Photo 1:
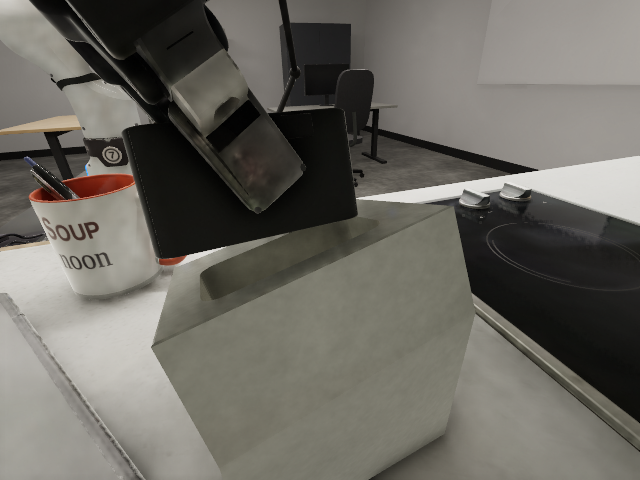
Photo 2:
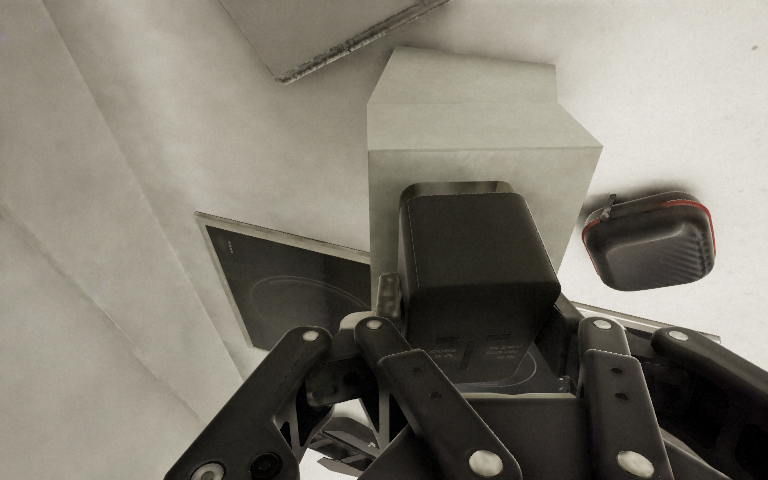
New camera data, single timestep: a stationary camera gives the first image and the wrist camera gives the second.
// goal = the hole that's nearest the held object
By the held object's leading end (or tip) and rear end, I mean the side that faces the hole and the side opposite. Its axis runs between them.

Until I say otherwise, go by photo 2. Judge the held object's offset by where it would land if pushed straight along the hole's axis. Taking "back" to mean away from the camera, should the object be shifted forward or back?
back

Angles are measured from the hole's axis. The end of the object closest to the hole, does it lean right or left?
It leans right.

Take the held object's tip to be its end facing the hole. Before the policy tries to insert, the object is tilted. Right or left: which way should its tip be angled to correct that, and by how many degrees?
Left, 2 degrees

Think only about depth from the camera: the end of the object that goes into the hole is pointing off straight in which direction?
Toward the camera
